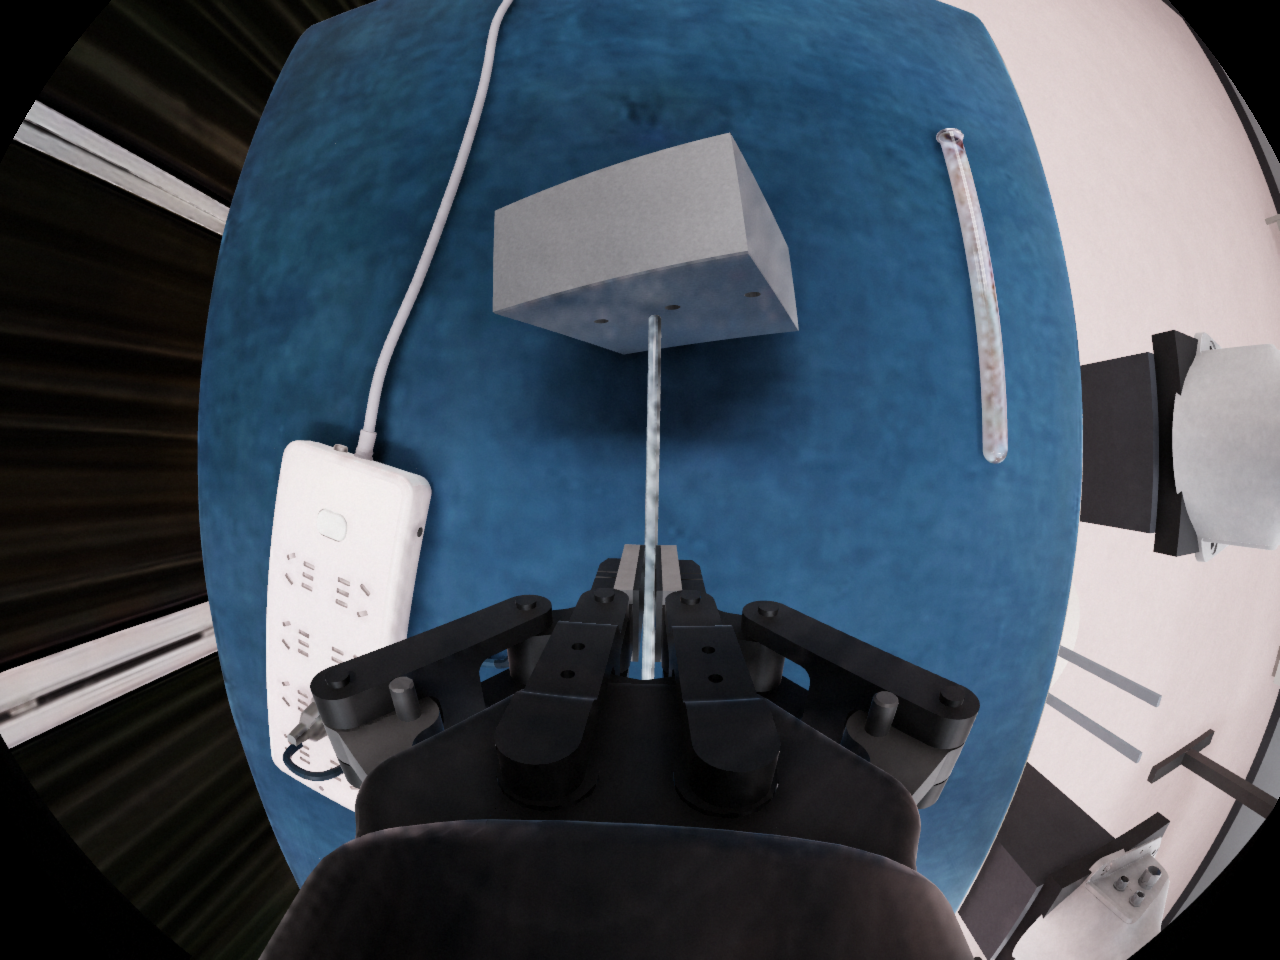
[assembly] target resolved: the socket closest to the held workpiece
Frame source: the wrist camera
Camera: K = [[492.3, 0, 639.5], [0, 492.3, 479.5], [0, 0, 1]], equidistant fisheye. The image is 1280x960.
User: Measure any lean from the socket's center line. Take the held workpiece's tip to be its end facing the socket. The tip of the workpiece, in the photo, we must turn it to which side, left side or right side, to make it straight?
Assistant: left

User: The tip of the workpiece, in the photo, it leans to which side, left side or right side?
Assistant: right

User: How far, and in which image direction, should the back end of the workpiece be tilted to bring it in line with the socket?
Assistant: 4° to the right

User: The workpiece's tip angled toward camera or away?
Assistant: away

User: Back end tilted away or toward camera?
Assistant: toward

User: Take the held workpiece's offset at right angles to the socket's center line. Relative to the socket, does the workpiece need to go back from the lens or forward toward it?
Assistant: Back from the lens, 3.5 mm.

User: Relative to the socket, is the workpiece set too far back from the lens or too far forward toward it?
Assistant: Too far forward toward the lens, 3.5 mm.

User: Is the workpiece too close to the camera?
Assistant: Yes.

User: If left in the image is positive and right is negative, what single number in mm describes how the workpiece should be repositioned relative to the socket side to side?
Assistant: -6.2 mm

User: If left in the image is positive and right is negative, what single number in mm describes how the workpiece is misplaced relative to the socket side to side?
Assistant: +6.2 mm
